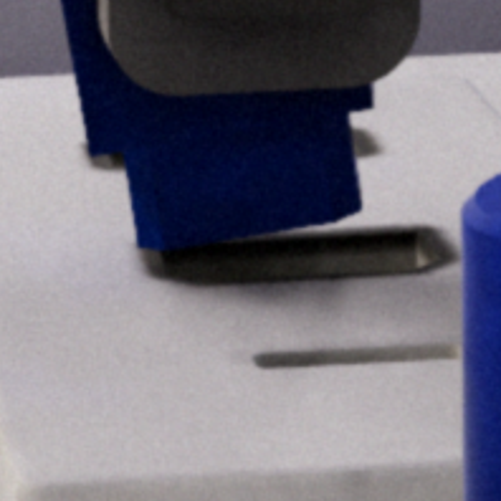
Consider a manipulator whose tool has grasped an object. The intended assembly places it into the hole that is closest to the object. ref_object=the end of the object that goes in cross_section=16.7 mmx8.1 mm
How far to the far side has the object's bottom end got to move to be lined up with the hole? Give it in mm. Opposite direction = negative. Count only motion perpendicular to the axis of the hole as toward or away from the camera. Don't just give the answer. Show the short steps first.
Bottom at (249, 223), hole at (298, 255)
Gap along the axis ≈ 3.3 mm
Pushed straight in, it lands at (250, 266)
Its miss has a component of 9.8 px to the near side
Scale that way ≈ 3.3 px/mm
Offset = 9.8 / 3.3 = 3.0 mm
Answer: 3.0

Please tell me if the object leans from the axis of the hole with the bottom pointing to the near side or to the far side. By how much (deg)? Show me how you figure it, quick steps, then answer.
Bottom at (249, 223)
10 mm back along its center line: (227, 93)
If it were straight, that would be at (247, 90)
The difference has a component of 1.0 px to the near side
At about 2.85 px/mm, that's 1.0 / 2.85 = 0.4 mm
Its tail end leans asin(0.4 / 10) = 2° that way, so its bottom points to the far side
Answer: 2° to the far side

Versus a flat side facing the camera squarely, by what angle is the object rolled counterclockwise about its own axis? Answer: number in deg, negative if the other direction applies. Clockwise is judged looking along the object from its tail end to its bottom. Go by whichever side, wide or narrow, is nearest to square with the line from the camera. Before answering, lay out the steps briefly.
Across its bottom, its midline runs from (138, 241) to (362, 205)
Square to the camera, that would run from (138, 243) to (362, 204)
So it's rolled about 3° clockwise
Answer: -3

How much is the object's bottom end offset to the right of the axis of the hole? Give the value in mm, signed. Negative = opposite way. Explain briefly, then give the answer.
Bottom at (249, 223), hole at (298, 255)
Gap along the axis ≈ 3.3 mm
Pushed straight in, it lands at (250, 266)
Its miss has a component of 47.8 px left
Scale that way ≈ 13.54 px/mm
Offset = 47.8 / 13.54 = 3.5 mm
Answer: -3.5

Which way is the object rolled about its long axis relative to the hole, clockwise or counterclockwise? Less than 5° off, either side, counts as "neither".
Clockwise

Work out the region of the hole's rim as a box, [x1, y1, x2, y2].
[161, 231, 434, 279]

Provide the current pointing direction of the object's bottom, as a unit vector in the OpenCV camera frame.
[0.19, 0.94, 0.29]

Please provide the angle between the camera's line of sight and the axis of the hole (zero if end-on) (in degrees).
76
